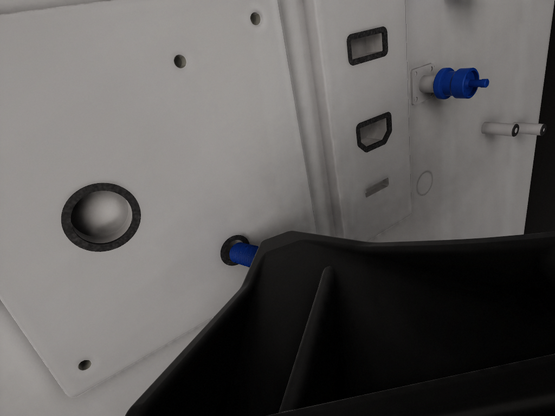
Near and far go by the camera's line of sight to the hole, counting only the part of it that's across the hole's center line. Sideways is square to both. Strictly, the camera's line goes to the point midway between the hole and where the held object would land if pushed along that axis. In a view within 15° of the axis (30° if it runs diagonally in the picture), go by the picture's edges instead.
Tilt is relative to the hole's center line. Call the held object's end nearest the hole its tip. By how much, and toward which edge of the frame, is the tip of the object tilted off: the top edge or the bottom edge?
13° toward the bottom edge
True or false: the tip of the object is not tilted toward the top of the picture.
True
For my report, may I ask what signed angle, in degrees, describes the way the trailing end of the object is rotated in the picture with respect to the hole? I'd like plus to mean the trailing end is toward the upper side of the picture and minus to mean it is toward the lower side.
+13°
